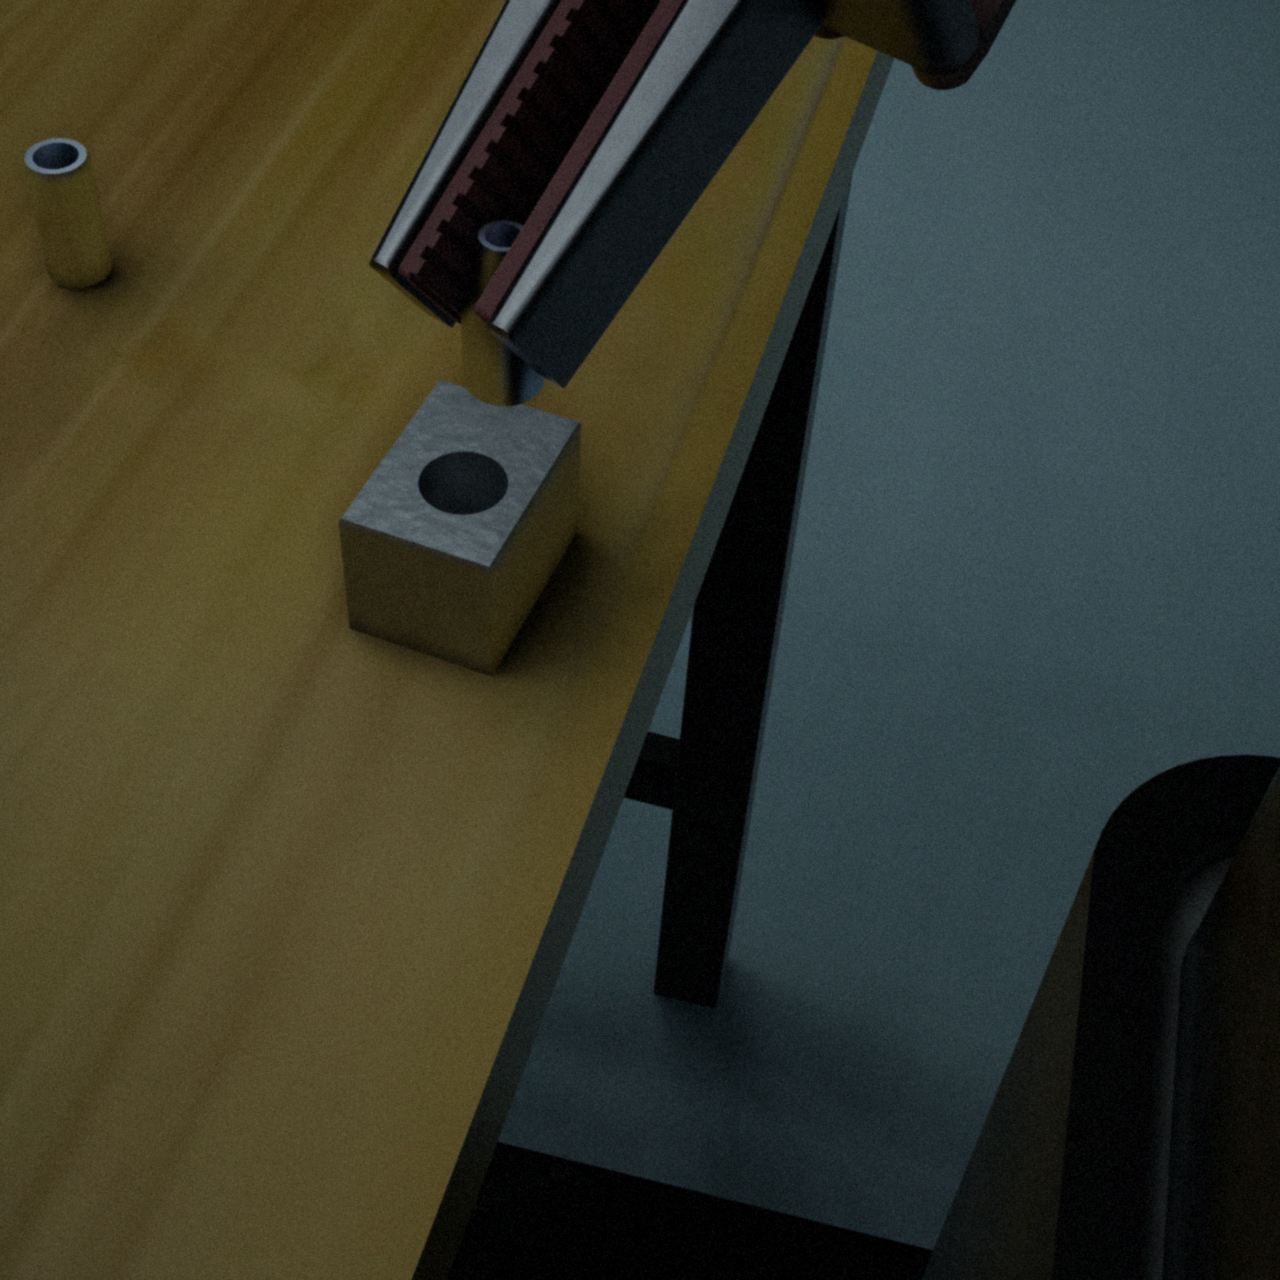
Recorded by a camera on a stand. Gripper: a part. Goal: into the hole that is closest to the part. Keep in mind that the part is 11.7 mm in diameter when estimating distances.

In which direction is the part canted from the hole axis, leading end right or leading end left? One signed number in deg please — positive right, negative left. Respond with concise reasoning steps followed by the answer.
Leading end at (504, 380)
20 mm back along its center line: (503, 266)
If it were straight, that would be at (503, 267)
The difference has a component of 0.5 px right
At about 7.47 px/mm, that's 0.5 / 7.47 = 0.1 mm
Its rear end leans asin(0.1 / 20) = 0° that way
Final answer: 0

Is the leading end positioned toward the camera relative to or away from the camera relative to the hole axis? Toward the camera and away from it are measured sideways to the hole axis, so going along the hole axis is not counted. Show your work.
Leading end at (504, 380), hole at (463, 482)
Gap along the axis ≈ 23.5 mm
Pushed straight in, it lands at (505, 497)
Its miss has a component of 15.2 px toward the camera
Scale that way ≈ 4.65 px/mm
Offset = 15.2 / 4.65 = 3.3 mm
Final answer: Toward

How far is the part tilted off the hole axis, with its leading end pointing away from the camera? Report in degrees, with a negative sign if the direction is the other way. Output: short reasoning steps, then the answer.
If it were straight, the part would be seen about 49° from end-on
It's seen about 49° from end-on
Its rear end leans 49 - 49 = 0°
Final answer: 0
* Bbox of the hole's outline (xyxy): [418, 451, 508, 514]
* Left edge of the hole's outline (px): (418, 483)
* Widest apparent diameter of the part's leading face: 83 px
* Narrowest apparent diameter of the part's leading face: 54 px
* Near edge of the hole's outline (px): (463, 514)
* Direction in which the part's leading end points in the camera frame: [-0.05, 0.66, 0.75]
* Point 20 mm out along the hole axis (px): (460, 383)
